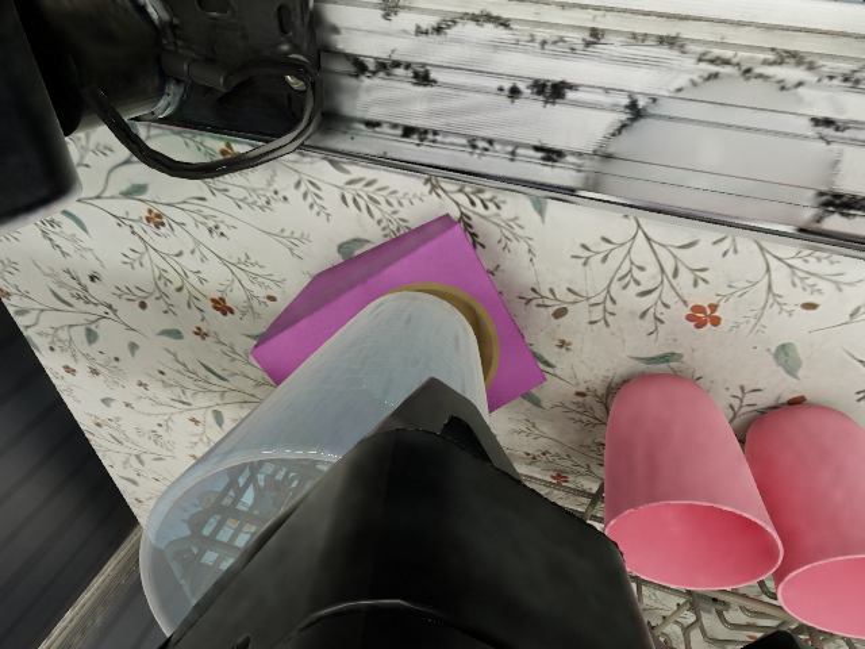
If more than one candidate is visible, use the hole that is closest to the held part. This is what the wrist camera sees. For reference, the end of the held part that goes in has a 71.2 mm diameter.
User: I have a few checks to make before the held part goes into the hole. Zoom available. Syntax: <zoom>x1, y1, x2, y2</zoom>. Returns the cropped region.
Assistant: <zoom>270, 200, 600, 530</zoom>
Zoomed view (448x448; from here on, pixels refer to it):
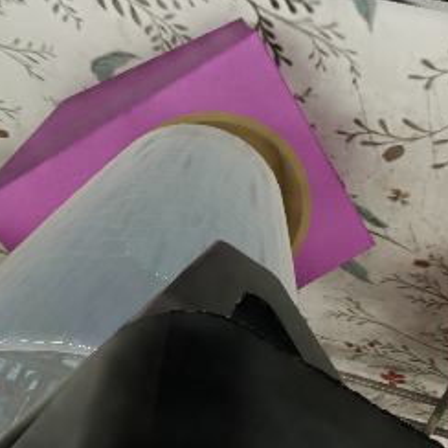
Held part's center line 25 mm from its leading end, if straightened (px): (198, 236)
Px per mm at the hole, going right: 2.6
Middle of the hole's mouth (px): (210, 212)
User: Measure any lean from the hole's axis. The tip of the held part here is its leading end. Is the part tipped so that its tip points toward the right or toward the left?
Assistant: Its tip points toward the right.
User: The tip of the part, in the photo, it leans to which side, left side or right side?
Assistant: right
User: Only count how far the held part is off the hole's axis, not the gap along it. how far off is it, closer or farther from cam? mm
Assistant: closer, 6.5 mm
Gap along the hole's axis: 8.2 mm
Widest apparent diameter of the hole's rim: 189 px
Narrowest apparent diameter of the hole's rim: 174 px
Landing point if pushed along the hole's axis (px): (191, 201)
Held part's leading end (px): (193, 208)
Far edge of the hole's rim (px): (228, 293)
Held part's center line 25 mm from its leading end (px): (182, 239)
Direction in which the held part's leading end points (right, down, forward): [0.10, -0.34, 0.93]
